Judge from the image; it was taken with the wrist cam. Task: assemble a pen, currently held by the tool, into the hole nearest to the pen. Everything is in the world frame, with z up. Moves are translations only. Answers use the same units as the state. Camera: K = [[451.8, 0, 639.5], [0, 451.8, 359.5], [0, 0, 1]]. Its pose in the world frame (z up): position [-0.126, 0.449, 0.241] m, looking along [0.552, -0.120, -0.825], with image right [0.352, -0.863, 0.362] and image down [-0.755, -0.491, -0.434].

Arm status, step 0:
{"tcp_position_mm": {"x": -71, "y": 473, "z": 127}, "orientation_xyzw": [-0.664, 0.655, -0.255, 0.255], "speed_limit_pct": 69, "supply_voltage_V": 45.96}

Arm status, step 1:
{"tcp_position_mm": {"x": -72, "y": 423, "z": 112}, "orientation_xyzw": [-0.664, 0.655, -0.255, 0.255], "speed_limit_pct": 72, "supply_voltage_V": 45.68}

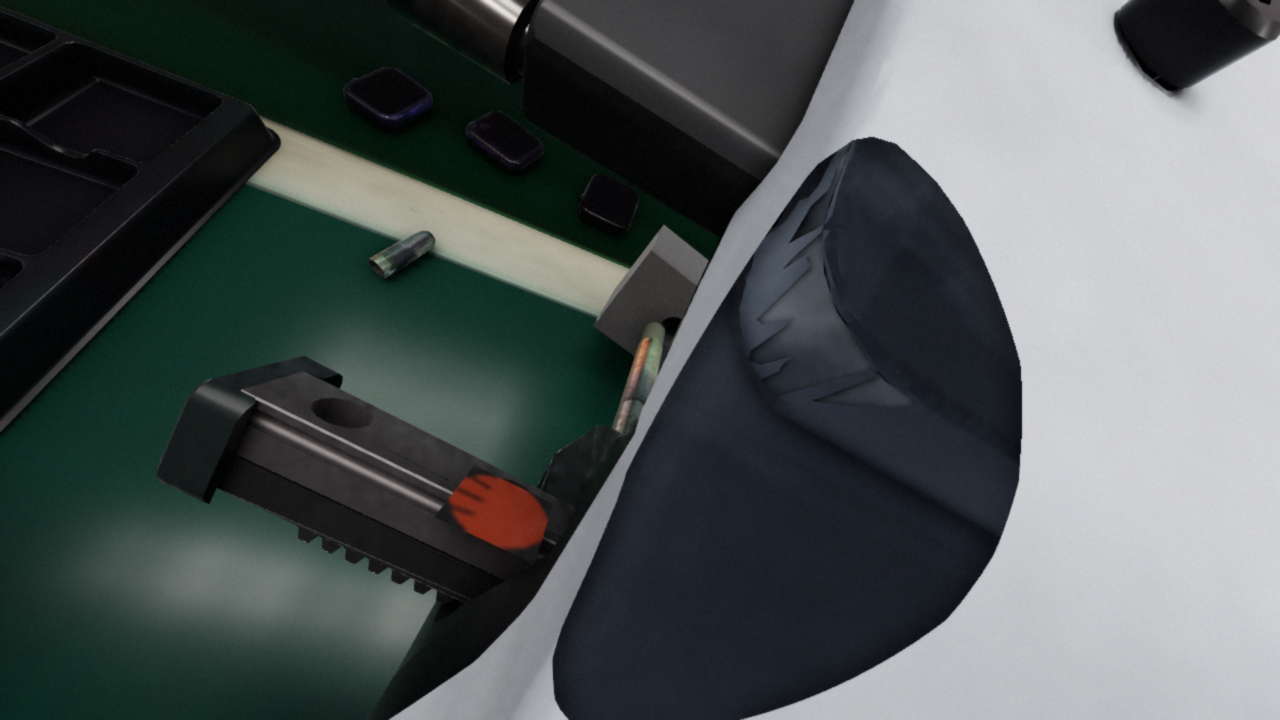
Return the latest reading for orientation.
[-0.664, 0.655, -0.255, 0.255]
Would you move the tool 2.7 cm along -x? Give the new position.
{"x": -99, "y": 423, "z": 112}
